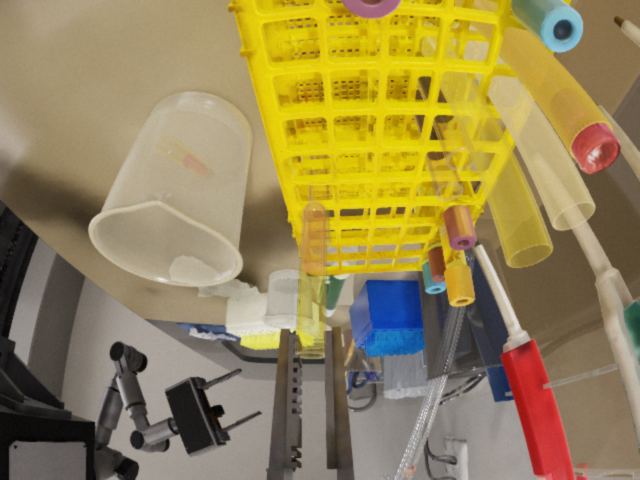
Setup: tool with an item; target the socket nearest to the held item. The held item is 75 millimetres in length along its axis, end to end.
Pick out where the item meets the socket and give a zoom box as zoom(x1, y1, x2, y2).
zoom(260, 160, 380, 280)
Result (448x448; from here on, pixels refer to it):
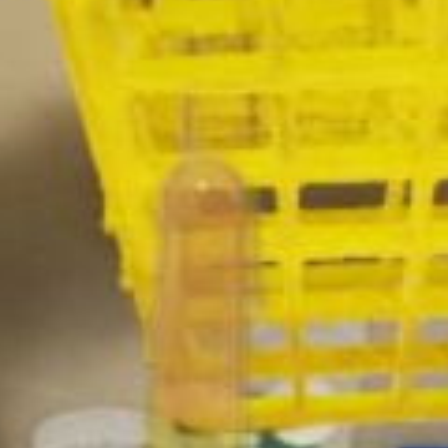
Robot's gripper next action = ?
Move the item 3 mm to the near side. Then push it straight in.
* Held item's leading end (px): [206, 160]
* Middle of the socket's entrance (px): [207, 138]
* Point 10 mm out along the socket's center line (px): [207, 200]
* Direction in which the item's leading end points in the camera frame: [0.02, -0.85, 0.53]
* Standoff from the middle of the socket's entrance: 2 mm
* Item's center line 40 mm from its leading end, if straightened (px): [204, 436]
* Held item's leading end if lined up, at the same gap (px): [207, 148]
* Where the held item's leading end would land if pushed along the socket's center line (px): [206, 150]
